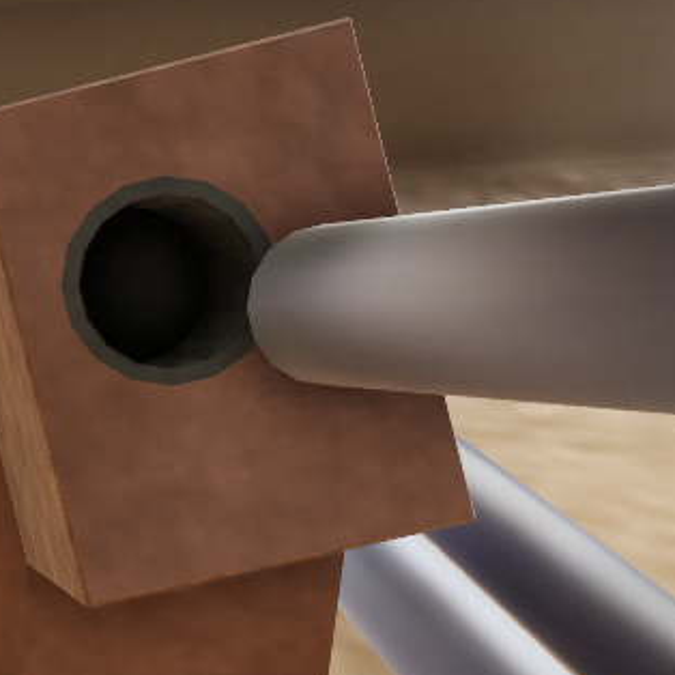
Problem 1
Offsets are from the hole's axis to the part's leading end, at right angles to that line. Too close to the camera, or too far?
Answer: Too far.

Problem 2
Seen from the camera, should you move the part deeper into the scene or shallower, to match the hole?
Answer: Shallower

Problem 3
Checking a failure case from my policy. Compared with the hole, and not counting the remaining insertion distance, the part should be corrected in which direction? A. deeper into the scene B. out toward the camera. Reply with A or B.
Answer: B

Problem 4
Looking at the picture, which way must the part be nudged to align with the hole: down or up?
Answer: Up

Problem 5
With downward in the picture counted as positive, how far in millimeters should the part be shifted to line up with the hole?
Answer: -2 mm

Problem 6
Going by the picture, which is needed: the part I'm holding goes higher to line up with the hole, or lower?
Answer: higher

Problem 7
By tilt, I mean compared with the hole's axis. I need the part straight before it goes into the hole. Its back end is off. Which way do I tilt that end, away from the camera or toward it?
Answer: Toward the camera.

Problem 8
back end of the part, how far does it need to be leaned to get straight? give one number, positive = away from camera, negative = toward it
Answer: -7.7°
